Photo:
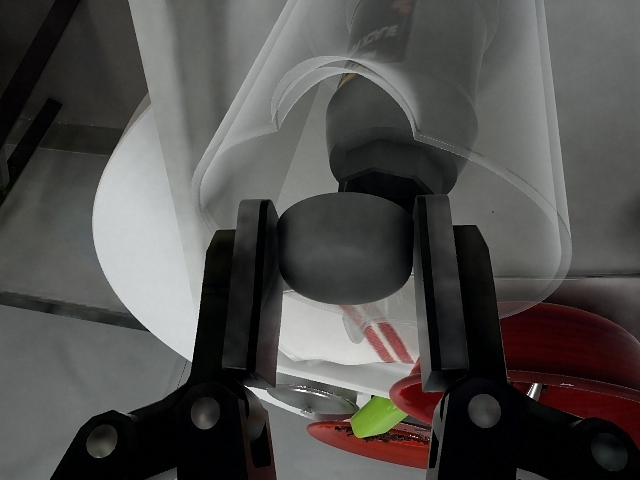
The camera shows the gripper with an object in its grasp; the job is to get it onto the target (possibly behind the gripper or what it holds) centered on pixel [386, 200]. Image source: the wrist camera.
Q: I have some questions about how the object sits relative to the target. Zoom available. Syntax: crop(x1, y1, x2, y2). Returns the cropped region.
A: crop(280, 70, 540, 330)
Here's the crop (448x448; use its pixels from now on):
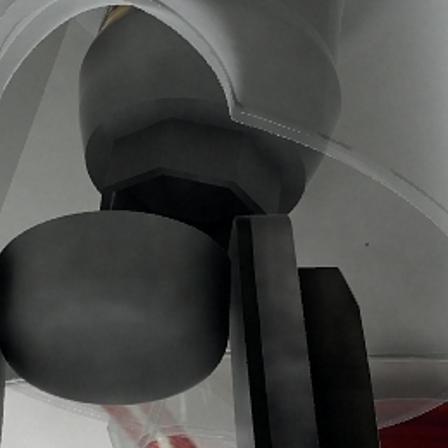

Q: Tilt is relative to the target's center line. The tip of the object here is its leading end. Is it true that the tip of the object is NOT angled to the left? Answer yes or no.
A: no

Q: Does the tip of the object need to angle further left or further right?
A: Further right

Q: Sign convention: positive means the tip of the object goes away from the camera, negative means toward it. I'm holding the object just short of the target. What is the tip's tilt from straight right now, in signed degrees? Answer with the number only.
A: 3

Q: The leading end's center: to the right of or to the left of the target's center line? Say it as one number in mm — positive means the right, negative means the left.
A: -8

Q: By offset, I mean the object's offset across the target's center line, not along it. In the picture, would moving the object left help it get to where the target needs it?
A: No

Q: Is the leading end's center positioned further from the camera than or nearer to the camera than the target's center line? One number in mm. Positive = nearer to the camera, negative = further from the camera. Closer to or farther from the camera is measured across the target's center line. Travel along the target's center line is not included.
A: +1
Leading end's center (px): (112, 282)
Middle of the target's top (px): (183, 225)
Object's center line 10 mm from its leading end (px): (112, 350)
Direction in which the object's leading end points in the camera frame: [0.03, -0.85, 0.52]
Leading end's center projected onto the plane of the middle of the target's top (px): (128, 210)
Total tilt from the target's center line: 11 degrees
